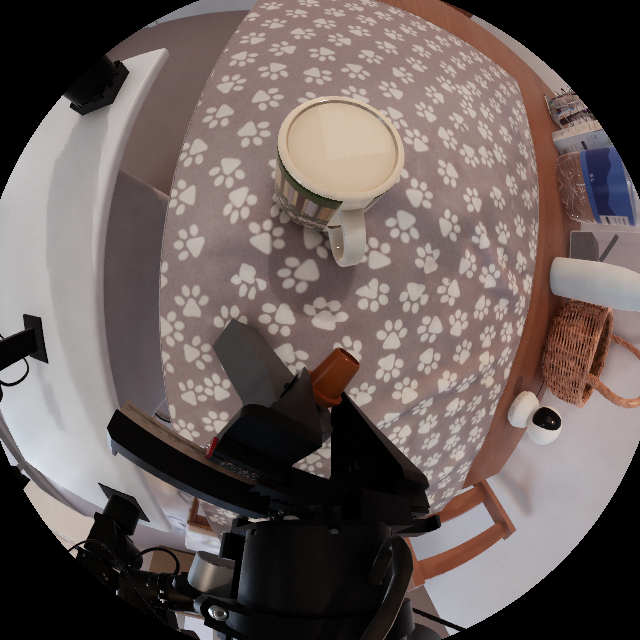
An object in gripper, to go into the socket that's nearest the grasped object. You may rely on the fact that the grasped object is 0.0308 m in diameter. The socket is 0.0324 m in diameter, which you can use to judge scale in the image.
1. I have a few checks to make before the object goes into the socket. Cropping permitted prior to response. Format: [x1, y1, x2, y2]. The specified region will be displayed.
[260, 330, 370, 440]
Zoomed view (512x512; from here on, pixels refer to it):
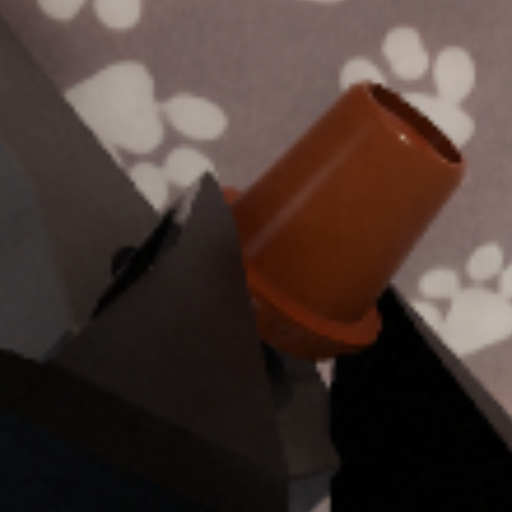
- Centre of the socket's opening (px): (204, 328)
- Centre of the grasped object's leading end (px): (266, 295)
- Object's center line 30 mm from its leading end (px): (404, 137)
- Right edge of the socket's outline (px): (290, 406)
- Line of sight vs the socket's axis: 69 degrees
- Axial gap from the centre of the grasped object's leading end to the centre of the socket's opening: 8.5 mm
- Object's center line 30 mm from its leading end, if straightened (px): (410, 138)
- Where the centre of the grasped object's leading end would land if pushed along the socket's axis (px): (226, 336)
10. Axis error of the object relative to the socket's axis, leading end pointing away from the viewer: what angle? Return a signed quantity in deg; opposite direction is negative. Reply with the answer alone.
6
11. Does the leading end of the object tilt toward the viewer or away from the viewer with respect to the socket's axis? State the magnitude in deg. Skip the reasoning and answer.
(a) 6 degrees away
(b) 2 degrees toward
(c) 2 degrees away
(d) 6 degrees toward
a
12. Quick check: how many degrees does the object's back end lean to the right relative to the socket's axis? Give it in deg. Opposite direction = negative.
-1
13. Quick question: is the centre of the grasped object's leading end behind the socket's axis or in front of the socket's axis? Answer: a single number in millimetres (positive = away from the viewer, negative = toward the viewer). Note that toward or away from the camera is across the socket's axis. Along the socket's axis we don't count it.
3.5
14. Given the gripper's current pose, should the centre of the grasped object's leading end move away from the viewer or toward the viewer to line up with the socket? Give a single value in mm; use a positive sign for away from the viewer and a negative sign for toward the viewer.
-3.5
